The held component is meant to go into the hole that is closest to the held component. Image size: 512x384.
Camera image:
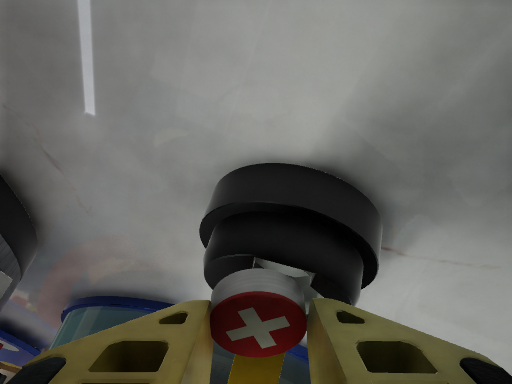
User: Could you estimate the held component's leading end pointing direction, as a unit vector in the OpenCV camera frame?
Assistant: [0.00, -0.57, 0.82]
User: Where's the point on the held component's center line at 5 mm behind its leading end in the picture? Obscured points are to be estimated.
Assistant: x=257, y=317
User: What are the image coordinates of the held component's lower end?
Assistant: x=257, y=300
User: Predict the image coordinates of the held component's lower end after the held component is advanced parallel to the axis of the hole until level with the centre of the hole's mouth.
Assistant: x=265, y=269
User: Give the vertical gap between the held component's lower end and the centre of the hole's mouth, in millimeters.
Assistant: 8
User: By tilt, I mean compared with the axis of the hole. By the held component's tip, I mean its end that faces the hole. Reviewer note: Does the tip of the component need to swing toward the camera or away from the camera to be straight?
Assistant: The tip needs to swing 20° toward the camera.
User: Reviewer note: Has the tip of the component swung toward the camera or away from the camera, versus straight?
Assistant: The tip has swung 20° away from the camera.
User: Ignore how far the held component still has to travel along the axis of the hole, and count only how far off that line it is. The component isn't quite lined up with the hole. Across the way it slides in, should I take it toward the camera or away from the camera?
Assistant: away
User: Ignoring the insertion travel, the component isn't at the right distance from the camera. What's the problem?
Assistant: It's too close to the camera.
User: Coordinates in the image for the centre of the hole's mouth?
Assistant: x=276, y=291
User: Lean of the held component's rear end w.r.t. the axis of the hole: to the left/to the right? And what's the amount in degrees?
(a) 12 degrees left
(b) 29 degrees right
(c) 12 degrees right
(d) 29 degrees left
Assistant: c
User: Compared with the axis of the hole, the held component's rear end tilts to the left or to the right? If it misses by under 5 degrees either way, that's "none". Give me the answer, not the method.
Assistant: right
